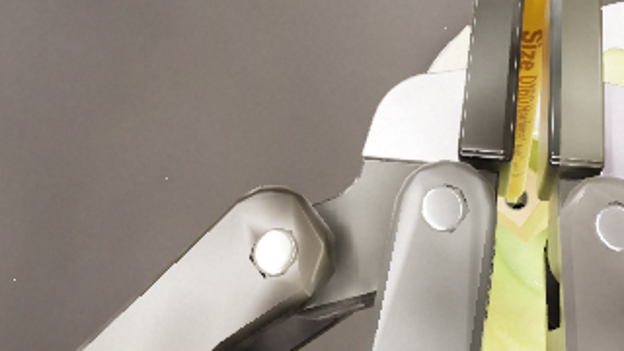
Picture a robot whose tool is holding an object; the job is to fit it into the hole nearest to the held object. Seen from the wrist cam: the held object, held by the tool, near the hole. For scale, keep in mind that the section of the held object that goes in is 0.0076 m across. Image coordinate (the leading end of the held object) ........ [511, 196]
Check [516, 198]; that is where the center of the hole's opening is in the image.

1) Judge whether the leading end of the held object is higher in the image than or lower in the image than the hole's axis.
Lower

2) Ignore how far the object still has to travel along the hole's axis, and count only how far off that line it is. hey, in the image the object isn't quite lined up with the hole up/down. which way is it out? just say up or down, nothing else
down

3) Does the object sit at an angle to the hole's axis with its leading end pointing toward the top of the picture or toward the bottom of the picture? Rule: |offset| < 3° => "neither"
neither

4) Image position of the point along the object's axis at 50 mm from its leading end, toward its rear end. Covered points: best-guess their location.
[516, 145]

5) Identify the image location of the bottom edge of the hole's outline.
[516, 209]

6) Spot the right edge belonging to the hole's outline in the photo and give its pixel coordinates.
[527, 197]

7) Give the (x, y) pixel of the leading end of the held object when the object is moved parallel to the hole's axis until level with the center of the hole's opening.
[516, 211]
